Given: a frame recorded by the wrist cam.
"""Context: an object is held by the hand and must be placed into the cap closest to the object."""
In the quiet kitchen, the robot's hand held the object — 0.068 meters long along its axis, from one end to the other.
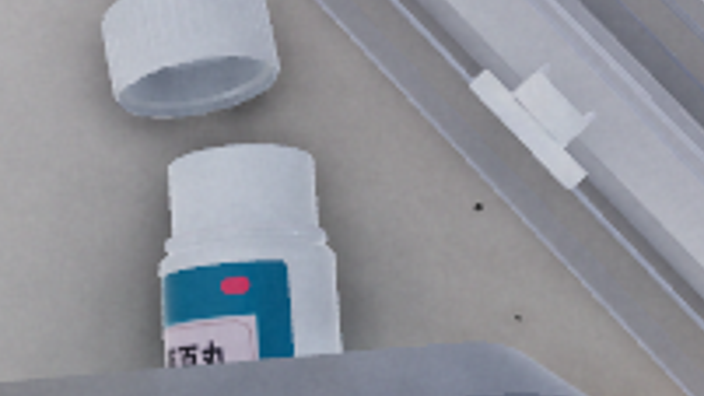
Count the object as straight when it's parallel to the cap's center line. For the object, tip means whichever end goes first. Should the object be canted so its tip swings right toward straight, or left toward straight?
Left
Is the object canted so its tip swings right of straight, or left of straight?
Right
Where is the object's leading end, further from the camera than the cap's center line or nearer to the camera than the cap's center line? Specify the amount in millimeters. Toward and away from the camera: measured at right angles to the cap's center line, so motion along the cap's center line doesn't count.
Can't tell exactly from this view: somewhere between 3 mm nearer and 7 mm further. I'd look again from closer, or from another side.
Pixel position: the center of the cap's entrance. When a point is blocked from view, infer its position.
x=198, y=88
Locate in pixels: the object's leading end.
x=240, y=165
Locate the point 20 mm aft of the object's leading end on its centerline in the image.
x=247, y=257
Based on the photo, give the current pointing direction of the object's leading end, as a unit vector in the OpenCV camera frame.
[-0.07, -0.98, 0.17]
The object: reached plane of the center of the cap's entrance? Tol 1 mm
No
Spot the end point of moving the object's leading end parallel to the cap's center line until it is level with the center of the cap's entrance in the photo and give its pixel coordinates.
x=224, y=86
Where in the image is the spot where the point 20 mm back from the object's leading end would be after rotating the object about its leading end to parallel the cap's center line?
x=259, y=256
